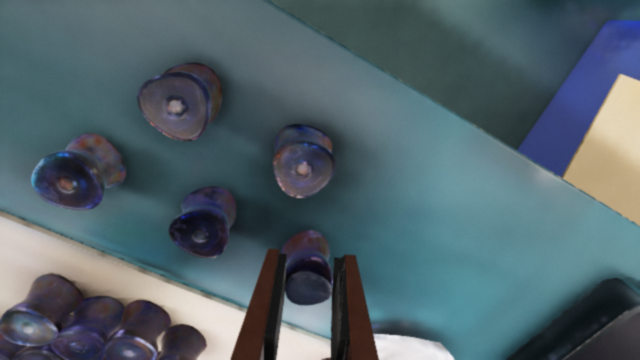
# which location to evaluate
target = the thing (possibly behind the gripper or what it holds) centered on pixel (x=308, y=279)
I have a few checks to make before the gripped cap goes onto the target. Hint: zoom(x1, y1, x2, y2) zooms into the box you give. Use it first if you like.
zoom(250, 220, 360, 330)
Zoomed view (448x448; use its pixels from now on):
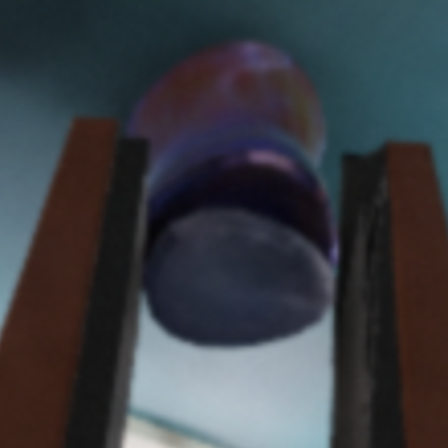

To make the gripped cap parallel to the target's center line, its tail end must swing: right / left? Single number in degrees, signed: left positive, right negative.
-5.5

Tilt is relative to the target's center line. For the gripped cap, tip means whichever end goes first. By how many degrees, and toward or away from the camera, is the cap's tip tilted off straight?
3.4 degrees, toward the camera.

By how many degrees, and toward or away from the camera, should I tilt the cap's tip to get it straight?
3.4 degrees, away from the camera.

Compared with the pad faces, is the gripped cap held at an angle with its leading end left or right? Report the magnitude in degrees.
Can't tell exactly from this view: somewhere between 26.0 degrees left and 17.0 degrees right. A closer look or another angle would help.
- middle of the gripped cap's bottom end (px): (236, 277)
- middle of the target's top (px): (238, 244)
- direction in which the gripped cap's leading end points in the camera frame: [0.02, -0.50, 0.87]
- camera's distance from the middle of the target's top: 15.5 cm
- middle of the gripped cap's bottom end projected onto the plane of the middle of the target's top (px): (234, 245)
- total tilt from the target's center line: 6.4 degrees
